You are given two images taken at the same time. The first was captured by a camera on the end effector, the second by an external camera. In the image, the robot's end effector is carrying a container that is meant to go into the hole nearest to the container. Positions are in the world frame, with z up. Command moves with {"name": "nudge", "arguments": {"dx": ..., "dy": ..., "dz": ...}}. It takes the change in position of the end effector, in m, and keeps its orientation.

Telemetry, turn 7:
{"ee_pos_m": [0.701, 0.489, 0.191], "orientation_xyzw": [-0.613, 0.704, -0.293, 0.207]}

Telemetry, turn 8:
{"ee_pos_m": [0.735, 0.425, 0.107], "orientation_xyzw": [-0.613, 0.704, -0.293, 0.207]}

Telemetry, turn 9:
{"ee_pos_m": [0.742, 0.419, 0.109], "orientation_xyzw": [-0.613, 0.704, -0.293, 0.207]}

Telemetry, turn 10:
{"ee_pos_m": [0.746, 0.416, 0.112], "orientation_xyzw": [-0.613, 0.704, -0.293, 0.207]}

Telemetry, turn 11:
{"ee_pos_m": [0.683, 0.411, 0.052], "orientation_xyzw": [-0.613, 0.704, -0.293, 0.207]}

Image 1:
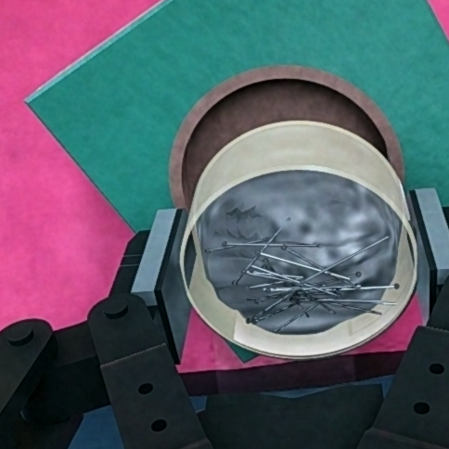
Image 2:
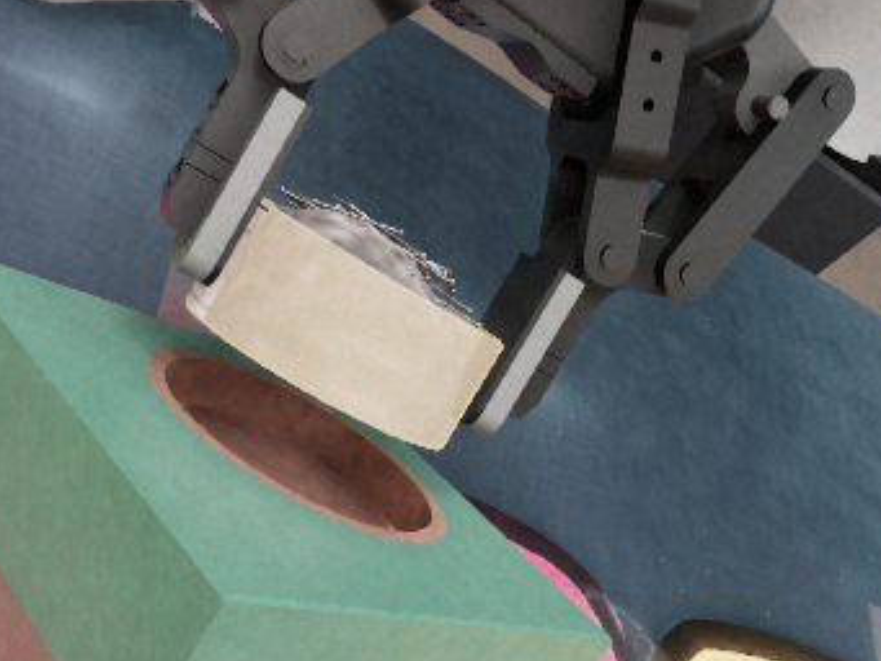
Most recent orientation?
[-0.613, 0.704, -0.293, 0.207]

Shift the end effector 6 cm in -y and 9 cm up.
{"name": "nudge", "arguments": {"dx": 0.000, "dy": -0.060, "dz": 0.090}}
